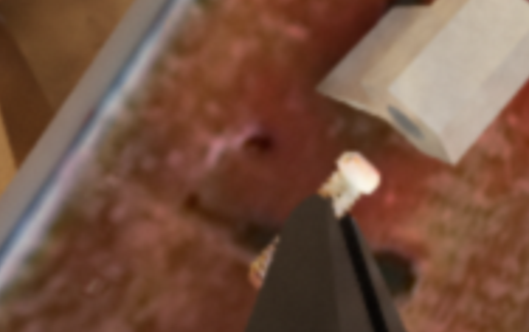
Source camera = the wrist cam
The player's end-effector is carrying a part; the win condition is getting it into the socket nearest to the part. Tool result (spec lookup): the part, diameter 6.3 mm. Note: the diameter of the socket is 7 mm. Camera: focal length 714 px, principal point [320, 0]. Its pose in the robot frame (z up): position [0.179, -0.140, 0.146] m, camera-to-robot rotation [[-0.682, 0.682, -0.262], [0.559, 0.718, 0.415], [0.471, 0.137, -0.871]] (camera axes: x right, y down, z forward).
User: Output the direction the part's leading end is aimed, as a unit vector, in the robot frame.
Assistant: [-0.96, -0.17, 0.23]
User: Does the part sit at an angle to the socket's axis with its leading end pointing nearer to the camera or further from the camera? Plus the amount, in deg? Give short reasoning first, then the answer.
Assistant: If it were straight, the part would be seen about 81° from end-on
It's seen about 98° from end-on
Its rear end leans 98 - 81 = 17° further from the camera, so its leading end points nearer to the camera
Answer: nearer, 17 deg
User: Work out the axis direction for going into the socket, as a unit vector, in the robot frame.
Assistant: [-1.00, 0.00, 0.00]
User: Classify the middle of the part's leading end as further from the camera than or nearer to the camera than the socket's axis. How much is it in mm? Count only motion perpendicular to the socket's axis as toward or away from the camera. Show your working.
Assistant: Leading end at [367, 162], socket at [405, 122]
Gap along the axis ≈ 7.4 mm
Pushed straight in, it lands at [401, 124]
Its miss has a component of 3.9 px further from the camera
Scale that way ≈ 1.52 px/mm
Offset = 3.9 / 1.52 = 2.6 mm
Answer: further, 2.6 mm
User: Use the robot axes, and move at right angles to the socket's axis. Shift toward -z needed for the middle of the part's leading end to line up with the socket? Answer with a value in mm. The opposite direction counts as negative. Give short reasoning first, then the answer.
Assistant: Move to the right ≈ 0.3 mm, along [0.00, 0.80, 0.61]
Move further from the camera ≈ -2.5 mm, along [0.00, 0.61, -0.80]
z: 0.3 × 0.61 + -2.5 × -0.8 = 2.2 mm
Answer: -2.2
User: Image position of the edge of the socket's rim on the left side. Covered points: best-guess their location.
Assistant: [386, 105]
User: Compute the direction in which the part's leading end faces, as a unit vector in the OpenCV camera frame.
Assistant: [0.67, -0.75, -0.01]
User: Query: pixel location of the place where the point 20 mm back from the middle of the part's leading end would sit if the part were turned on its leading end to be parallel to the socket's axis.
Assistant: [269, 271]
